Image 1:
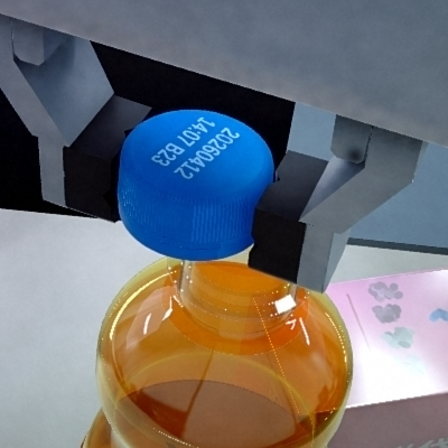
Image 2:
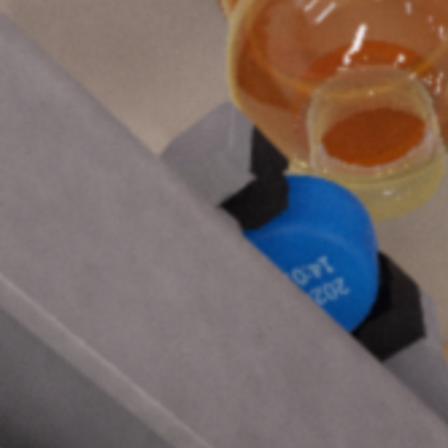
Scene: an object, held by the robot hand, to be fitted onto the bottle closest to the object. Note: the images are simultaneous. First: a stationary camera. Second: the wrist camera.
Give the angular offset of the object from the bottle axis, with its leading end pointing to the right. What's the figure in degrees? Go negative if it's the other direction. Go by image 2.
1
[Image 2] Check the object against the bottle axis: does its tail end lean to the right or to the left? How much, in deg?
left, 1°
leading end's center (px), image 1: (193, 210)
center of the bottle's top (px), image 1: (243, 253)
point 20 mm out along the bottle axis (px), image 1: (256, 180)
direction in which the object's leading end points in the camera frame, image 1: [-0.11, 0.75, 0.66]
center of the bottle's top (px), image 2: (376, 148)
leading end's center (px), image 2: (295, 238)
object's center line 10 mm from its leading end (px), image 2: (297, 275)
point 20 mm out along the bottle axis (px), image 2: (387, 211)
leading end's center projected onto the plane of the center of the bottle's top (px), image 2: (291, 169)
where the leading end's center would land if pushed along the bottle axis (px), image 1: (183, 289)
